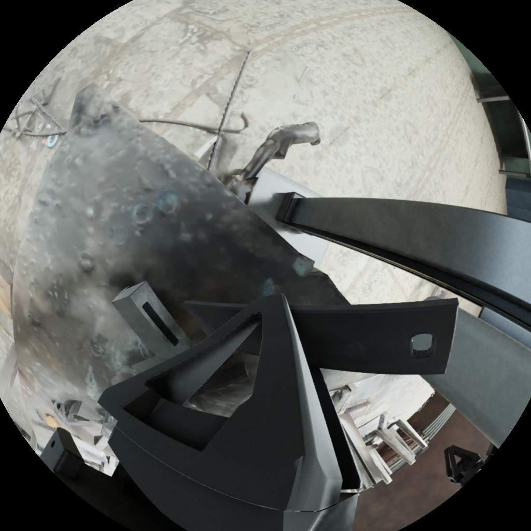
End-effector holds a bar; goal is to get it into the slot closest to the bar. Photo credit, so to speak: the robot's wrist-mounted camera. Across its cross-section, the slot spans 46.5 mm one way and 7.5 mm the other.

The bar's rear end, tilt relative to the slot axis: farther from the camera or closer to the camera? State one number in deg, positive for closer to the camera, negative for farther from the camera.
12
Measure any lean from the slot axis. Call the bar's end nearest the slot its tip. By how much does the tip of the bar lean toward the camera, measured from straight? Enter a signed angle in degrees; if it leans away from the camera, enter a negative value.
-12°
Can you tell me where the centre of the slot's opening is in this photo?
(161, 325)
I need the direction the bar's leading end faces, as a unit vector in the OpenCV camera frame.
[-0.76, 0.11, 0.64]
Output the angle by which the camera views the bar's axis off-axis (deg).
32
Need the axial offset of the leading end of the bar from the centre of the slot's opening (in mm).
35.3
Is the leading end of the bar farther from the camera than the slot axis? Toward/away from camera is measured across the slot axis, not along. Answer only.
yes
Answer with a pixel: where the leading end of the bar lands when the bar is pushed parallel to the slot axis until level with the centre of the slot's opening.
(174, 325)
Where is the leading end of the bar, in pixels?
(200, 323)
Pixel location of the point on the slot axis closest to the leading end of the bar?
(186, 322)
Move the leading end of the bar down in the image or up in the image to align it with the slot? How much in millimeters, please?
1.6 mm up
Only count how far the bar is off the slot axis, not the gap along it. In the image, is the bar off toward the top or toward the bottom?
Bottom
